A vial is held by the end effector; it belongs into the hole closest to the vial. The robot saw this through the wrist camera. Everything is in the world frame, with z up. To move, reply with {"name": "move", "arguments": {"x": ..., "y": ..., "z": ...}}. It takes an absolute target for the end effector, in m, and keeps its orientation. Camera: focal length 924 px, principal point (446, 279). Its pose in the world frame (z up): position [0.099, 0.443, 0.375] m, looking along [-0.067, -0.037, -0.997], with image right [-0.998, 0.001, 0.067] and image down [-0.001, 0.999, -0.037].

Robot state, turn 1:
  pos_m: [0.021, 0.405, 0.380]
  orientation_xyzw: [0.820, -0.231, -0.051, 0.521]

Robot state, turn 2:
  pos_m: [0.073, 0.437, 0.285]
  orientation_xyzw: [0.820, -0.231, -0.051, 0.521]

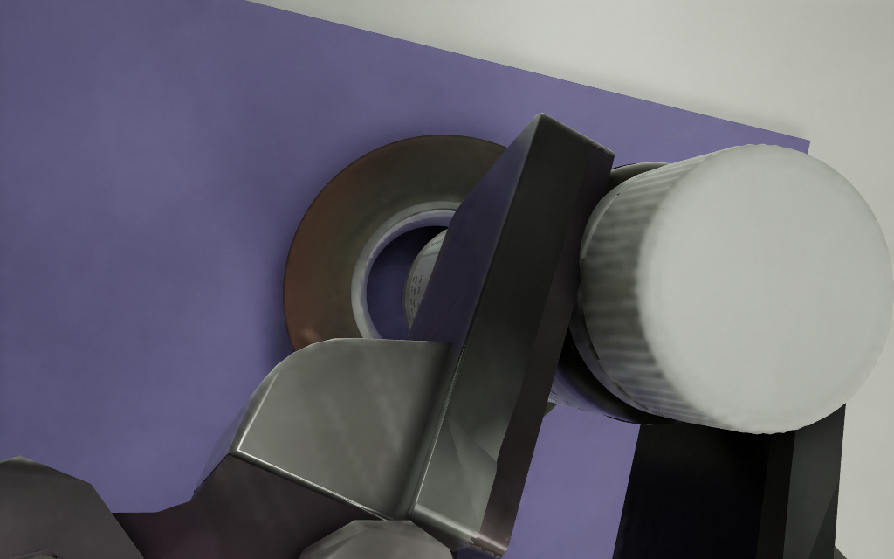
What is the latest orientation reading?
[0.820, -0.231, -0.051, 0.521]
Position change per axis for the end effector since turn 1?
[0.052, 0.032, -0.095]
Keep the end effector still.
{"name": "move", "arguments": {"x": 0.073, "y": 0.437, "z": 0.285}}
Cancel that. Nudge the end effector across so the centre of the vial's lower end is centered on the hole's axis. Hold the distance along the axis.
{"name": "move", "arguments": {"x": 0.077, "y": 0.436, "z": 0.285}}
